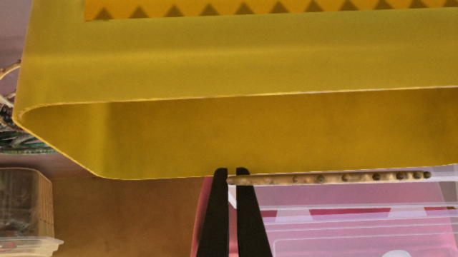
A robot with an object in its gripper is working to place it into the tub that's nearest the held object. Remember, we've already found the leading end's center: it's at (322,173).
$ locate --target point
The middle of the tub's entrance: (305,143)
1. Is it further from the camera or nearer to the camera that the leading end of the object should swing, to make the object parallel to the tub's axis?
further

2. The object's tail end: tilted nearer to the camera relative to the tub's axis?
no

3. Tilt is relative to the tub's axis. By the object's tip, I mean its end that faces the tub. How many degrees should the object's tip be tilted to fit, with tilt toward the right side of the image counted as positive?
-3.2°

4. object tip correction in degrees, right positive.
-3.2

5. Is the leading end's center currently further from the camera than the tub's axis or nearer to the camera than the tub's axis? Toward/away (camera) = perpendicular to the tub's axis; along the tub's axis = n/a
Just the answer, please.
further

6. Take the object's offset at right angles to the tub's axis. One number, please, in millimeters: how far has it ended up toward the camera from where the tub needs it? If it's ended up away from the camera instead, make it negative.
-13.8 mm
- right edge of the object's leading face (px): (428,170)
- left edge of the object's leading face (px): (223,176)
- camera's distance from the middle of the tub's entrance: 12.2 cm
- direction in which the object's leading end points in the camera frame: [-0.03, -0.99, 0.11]
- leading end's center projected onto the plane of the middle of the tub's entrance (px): (319,153)
